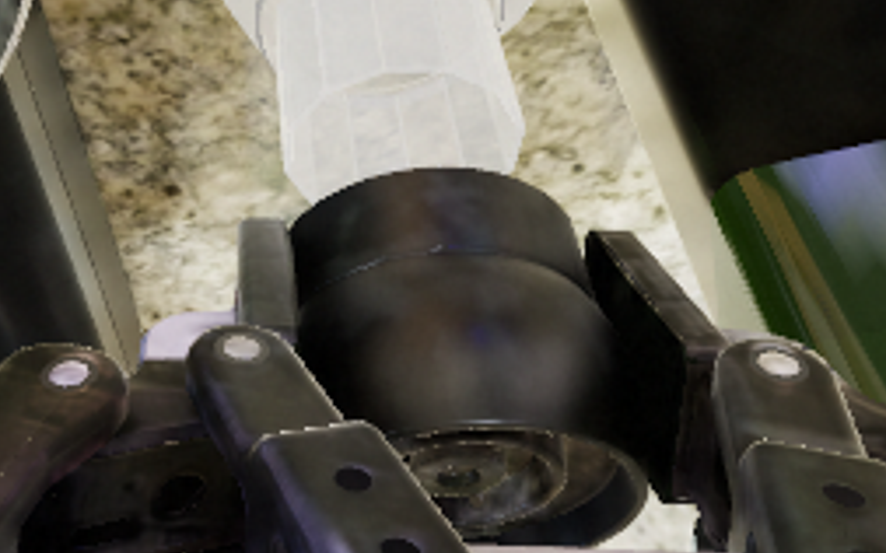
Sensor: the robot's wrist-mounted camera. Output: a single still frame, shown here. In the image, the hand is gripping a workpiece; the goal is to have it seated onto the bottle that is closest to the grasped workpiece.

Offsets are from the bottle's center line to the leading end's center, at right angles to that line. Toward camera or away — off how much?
2.2 mm away from the camera.
